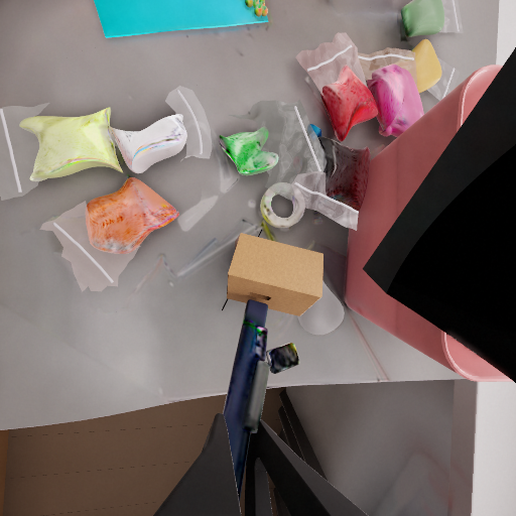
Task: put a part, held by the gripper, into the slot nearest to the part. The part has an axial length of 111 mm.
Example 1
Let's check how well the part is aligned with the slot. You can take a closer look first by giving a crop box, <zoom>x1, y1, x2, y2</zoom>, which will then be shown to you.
<zoom>190, 280, 310, 400</zoom>
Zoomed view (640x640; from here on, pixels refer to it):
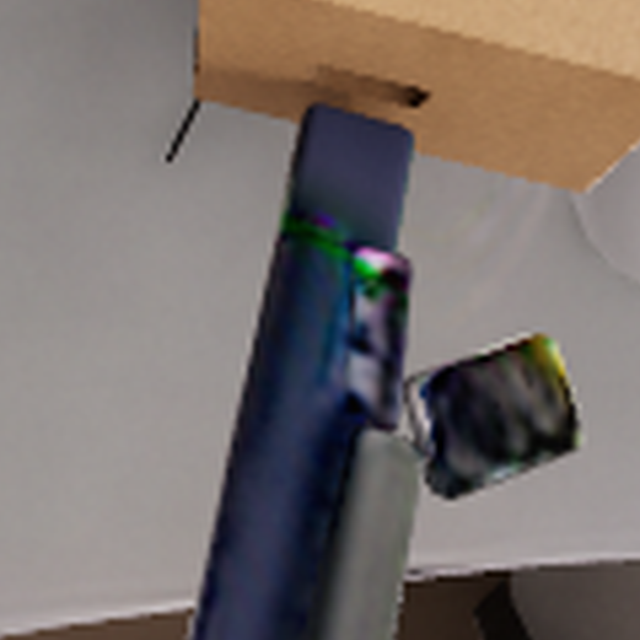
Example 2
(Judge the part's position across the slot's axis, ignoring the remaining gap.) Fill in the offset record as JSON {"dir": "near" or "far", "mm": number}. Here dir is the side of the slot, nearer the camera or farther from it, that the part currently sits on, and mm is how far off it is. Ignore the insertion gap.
{"dir": "far", "mm": 3.2}
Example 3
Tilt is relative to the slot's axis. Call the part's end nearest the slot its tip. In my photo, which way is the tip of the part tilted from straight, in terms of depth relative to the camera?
Away from the camera
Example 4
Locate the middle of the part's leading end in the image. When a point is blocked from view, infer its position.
(360, 118)
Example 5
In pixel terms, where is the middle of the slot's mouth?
(367, 86)
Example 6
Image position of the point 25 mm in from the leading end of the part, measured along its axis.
(316, 327)
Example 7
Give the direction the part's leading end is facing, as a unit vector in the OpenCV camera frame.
[0.19, -0.79, 0.58]
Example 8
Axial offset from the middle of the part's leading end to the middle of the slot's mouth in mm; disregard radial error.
3.0 mm
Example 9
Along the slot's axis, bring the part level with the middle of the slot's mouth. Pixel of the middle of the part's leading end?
(364, 96)
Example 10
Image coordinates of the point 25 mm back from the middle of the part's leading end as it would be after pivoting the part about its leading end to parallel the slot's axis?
(316, 329)
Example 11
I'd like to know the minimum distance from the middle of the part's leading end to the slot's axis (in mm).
3.2
